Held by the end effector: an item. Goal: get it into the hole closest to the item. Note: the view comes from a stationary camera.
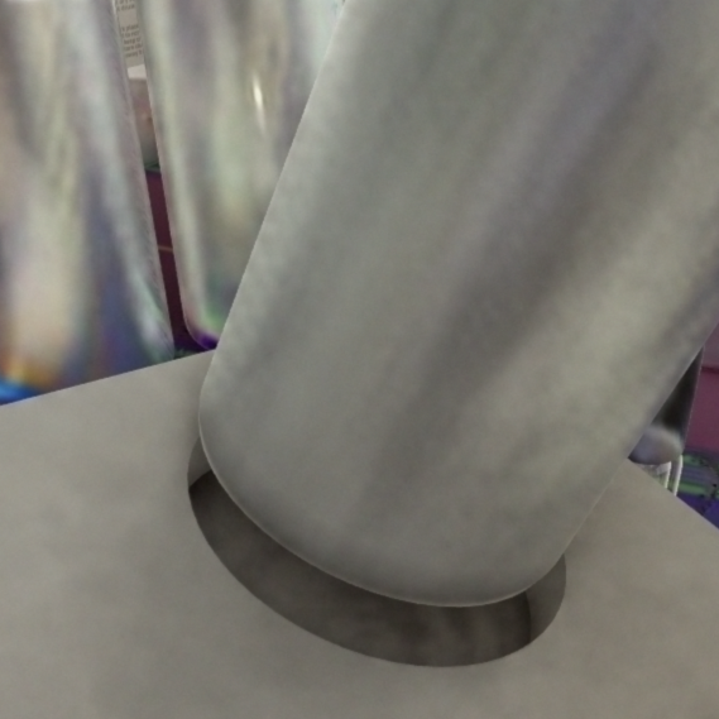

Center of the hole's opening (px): (389, 510)
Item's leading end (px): (388, 468)
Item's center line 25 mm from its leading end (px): (463, 321)
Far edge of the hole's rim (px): (432, 415)
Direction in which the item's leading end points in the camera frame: [-0.45, 0.73, 0.51]
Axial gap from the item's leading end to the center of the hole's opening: 3.6 mm
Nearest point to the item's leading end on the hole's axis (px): (398, 491)
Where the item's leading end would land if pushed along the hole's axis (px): (379, 487)
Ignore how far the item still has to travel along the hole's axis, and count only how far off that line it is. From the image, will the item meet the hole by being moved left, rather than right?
No
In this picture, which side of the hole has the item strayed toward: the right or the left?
It has strayed toward the left.
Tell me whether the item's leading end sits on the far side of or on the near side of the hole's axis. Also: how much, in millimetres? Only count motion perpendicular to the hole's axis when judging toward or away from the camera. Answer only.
3.7 mm to the far side
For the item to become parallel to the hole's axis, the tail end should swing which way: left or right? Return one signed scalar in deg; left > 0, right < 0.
2
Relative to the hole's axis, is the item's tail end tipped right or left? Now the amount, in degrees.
2° right
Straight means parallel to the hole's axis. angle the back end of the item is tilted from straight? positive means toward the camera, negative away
-2°
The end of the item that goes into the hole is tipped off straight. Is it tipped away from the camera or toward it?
toward
